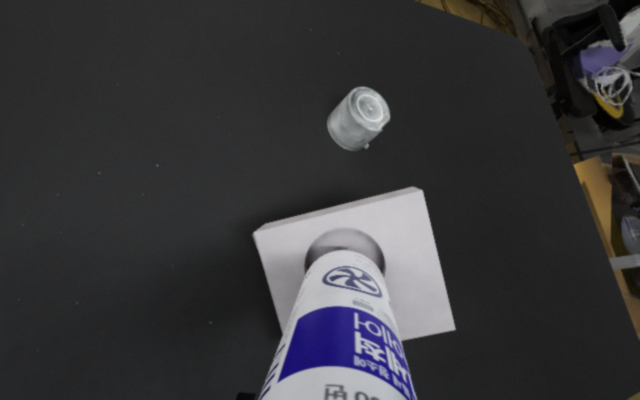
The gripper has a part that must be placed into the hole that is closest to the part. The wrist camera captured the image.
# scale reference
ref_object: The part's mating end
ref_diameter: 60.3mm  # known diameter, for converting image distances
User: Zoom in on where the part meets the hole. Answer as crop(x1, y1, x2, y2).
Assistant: crop(240, 150, 490, 400)
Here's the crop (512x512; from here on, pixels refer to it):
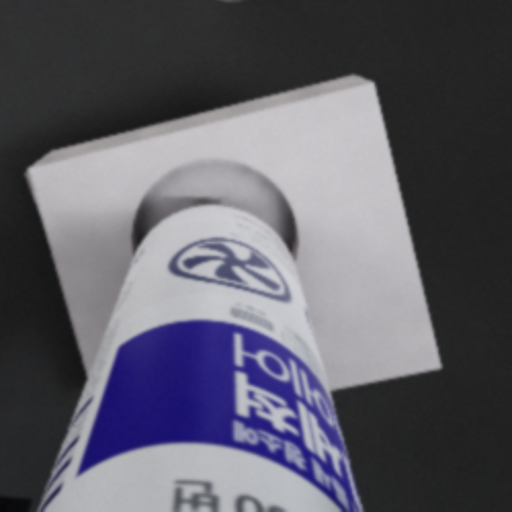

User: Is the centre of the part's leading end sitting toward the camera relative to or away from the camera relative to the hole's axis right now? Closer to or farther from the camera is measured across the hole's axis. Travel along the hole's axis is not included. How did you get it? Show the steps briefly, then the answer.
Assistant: Leading end at [213, 281], hole at [214, 240]
Gap along the axis ≈ 3.7 mm
Pushed straight in, it lands at [213, 277]
Its miss has a component of 37.1 px away from the camera
Scale that way ≈ 2.61 px/mm
Offset = 37.1 / 2.61 = 14.2 mm
So: away

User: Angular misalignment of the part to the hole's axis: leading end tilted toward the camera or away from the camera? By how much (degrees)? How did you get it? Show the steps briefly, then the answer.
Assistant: If it were straight, the part would be seen about 21° from end-on
It's seen about 22° from end-on
Its tail end leans 22 - 21 = 1° away from the camera, so its leading end points toward the camera
So: toward, 1°

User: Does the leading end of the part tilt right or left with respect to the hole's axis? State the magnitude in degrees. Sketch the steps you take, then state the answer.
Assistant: Leading end at [213, 281]
50 mm back along its center line: [210, 347]
If it were straight, that would be at [211, 345]
The difference has a component of 0.8 px left
At about 3.42 px/mm, that's 0.8 / 3.42 = 0.2 mm
Its tail end leans asin(0.2 / 50) = 0° that way
So: 0°
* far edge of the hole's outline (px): [211, 319]
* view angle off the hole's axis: 18°
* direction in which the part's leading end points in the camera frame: [0.09, -0.13, 0.99]
